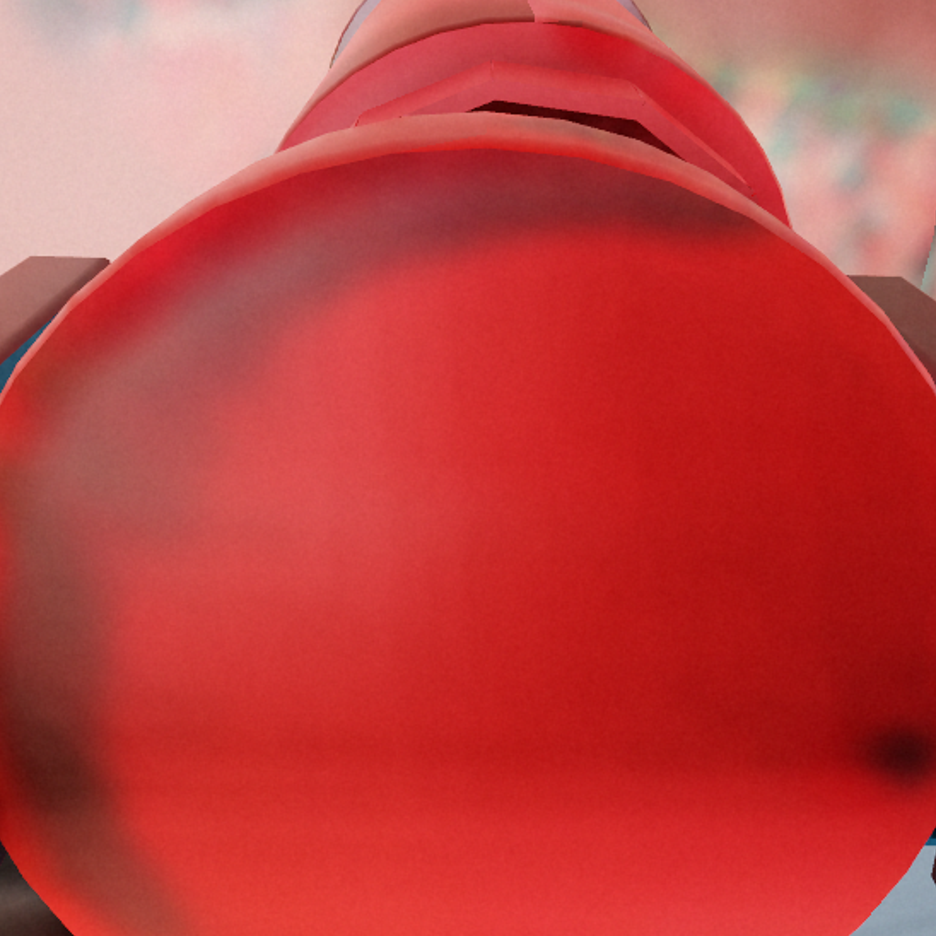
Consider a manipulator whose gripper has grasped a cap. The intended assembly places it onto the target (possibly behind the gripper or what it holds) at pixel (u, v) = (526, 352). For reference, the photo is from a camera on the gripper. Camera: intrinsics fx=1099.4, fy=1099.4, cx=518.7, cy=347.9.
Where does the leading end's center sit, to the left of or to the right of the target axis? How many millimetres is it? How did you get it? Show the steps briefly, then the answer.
Leading end at (476, 557), target at (526, 352)
Gap along the axis ≈ 27.0 mm
Pushed straight on, it lands at (474, 355)
Its miss has a component of 51.8 px to the left
Scale that way ≈ 13.03 px/mm
Offset = 51.8 / 13.03 = 4.0 mm
Answer: left, 4.0 mm
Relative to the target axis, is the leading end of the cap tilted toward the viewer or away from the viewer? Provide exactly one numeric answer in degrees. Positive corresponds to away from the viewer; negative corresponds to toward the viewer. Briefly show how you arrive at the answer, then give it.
If it were straight, the cap would be seen about 34° from end-on
It's seen about 27° from end-on
Its back end leans 34 - 27 = 7° toward the viewer, so its leading end points away from the viewer
Answer: 7
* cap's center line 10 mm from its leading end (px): (477, 657)
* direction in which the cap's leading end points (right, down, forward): [-0.04, -0.27, 0.96]
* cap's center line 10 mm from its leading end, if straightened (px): (477, 682)
